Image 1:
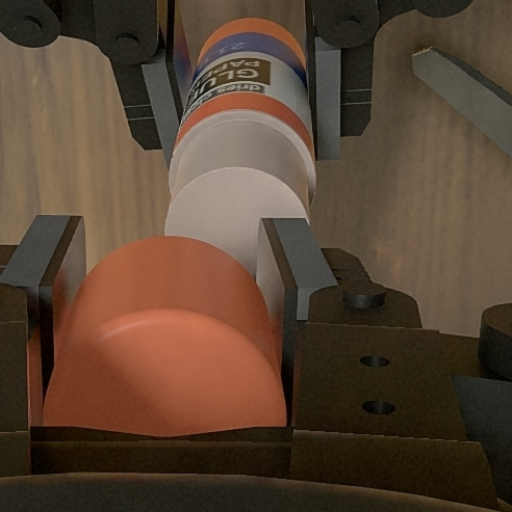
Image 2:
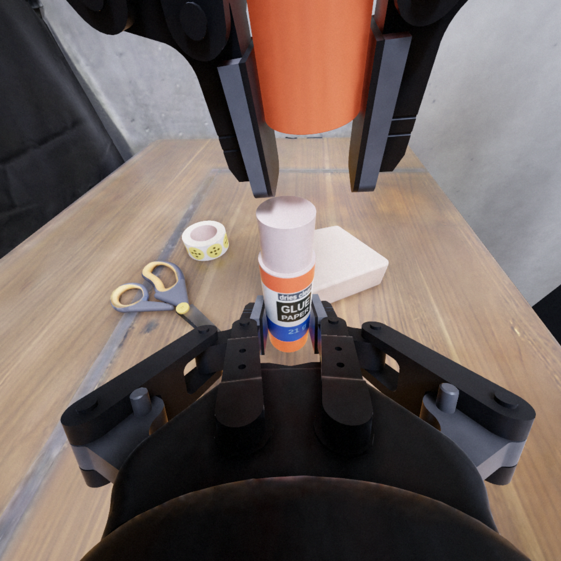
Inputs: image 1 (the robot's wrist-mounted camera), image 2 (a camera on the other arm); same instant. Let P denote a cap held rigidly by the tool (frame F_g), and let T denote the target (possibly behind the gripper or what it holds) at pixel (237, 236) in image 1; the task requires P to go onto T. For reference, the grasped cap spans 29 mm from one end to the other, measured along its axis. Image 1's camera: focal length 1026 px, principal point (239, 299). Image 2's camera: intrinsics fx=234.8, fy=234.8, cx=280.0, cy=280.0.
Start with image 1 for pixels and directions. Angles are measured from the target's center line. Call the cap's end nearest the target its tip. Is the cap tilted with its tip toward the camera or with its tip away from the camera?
It's tilted 9° with its tip away from the camera.
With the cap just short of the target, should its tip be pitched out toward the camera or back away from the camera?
Out toward the camera
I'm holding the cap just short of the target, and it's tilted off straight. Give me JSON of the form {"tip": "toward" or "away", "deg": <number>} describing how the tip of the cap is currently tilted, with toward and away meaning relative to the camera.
{"tip": "away", "deg": 9}
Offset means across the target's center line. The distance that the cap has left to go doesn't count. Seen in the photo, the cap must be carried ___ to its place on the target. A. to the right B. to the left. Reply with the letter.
A
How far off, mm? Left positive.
7.9 mm
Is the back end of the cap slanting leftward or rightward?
It slants rightward.
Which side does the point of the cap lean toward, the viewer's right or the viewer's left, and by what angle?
The viewer's left, 3°
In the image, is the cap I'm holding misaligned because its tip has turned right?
No
